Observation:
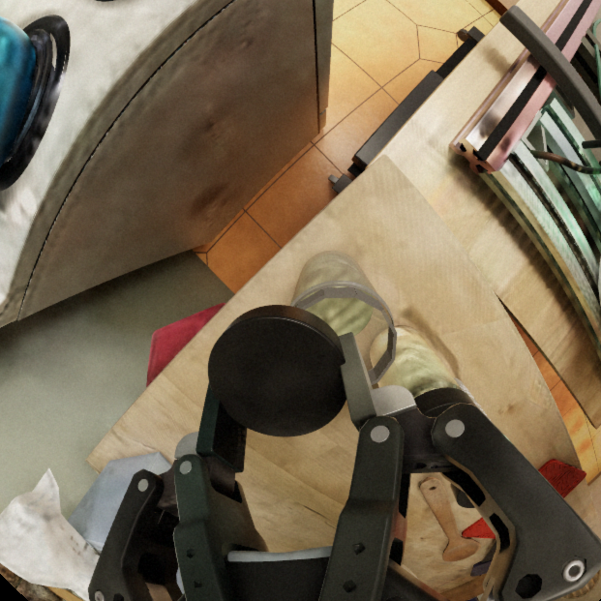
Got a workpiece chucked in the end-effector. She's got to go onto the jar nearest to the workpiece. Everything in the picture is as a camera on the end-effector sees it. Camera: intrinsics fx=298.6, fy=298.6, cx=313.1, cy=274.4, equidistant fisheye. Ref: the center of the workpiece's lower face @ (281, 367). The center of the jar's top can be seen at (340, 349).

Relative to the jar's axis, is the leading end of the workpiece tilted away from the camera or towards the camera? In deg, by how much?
Away, 1 degree
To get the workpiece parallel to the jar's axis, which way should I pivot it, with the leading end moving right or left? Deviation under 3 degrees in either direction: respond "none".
none
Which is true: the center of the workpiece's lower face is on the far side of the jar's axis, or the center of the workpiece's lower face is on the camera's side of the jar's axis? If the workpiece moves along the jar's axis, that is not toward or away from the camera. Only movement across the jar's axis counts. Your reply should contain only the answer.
Far side
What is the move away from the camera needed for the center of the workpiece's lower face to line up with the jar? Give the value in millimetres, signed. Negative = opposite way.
-8.6
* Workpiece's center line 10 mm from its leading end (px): (277, 380)
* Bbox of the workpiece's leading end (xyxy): [218, 304, 347, 418]
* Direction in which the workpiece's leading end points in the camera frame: [0.04, -0.20, 0.98]
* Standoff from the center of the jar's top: 2.4 mm
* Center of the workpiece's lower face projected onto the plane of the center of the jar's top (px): (281, 364)
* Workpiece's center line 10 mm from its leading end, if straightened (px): (277, 381)
